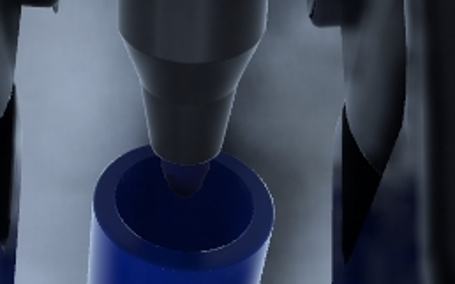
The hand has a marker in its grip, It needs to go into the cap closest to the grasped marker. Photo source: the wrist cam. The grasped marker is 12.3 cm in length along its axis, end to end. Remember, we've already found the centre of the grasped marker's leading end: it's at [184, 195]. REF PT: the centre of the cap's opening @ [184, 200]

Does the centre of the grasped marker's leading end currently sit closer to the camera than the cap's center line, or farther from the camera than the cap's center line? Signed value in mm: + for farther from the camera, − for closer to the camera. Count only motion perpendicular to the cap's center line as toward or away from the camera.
0.6
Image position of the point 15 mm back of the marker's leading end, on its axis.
[189, 73]
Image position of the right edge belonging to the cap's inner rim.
[254, 210]
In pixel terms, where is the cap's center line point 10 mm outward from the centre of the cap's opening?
[196, 122]
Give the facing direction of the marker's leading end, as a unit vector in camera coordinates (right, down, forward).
[-0.03, 0.79, 0.61]
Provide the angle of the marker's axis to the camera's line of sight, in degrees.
46.4
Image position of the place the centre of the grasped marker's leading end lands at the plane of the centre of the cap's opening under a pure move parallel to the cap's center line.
[184, 195]
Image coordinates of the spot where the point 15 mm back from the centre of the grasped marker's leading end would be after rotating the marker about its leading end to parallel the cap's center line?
[202, 74]
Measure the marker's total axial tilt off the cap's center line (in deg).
4.6
